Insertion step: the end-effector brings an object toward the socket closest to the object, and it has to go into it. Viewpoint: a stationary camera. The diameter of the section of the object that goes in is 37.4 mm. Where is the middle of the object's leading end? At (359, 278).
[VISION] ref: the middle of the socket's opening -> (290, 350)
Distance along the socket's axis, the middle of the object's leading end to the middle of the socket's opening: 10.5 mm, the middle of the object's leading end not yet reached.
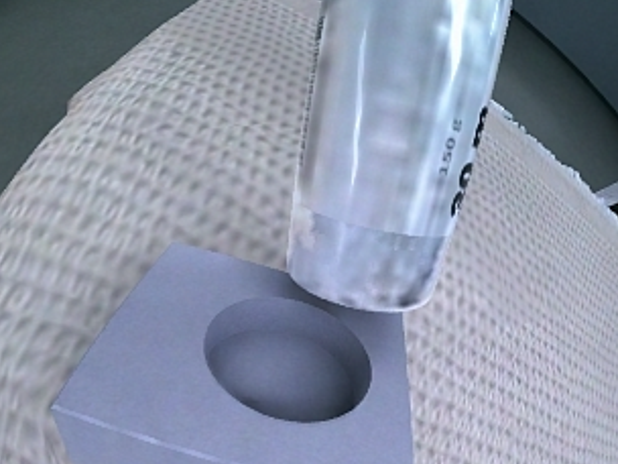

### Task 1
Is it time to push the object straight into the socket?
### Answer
Not yet. Tilt the object's rear end 10 degrees right and 6 degrees to the near side, pivoting on its leading end. Move the object 8.7 mm left and 22.9 mm to the near side. Then push it straight in.
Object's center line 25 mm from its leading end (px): (380, 181)
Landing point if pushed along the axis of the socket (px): (345, 310)
